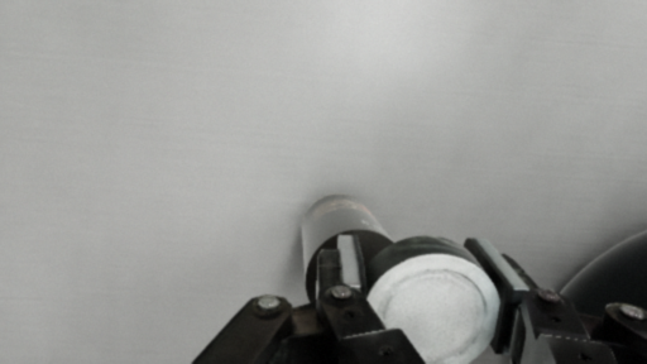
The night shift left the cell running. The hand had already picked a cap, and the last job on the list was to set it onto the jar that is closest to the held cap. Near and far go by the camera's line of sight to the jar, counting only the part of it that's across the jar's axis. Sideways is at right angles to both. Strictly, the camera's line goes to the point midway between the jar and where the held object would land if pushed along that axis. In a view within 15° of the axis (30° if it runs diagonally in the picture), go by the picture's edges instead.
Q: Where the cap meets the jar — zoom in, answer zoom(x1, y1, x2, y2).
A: zoom(220, 64, 520, 364)
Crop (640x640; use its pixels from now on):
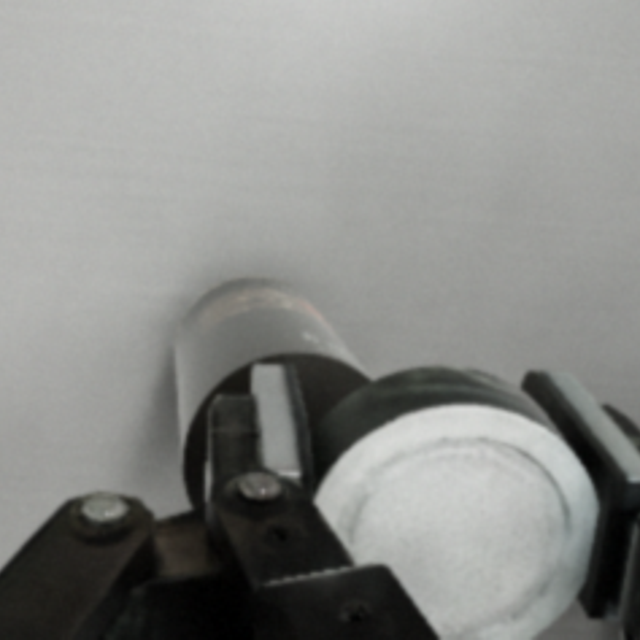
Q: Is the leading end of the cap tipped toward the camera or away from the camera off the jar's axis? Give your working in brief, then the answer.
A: Leading end at (429, 491)
10 mm back along its center line: (446, 531)
If it were straight, that would be at (448, 518)
The difference has a component of 11.0 px away from the camera
At about 6.88 px/mm, that's 11.0 / 6.88 = 1.6 mm
Its back end leans asin(1.6 / 10) = 9° that way, so its leading end points toward the camera
Answer: toward
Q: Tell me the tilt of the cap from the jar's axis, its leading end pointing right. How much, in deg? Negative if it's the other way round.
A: +6
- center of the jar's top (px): (295, 462)
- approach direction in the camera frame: [-0.06, -0.13, 0.99]
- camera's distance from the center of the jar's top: 18.4 cm
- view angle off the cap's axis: 35°
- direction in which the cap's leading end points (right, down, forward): [-0.04, -0.32, 0.95]
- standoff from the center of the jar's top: 33.2 mm
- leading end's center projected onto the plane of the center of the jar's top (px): (380, 423)
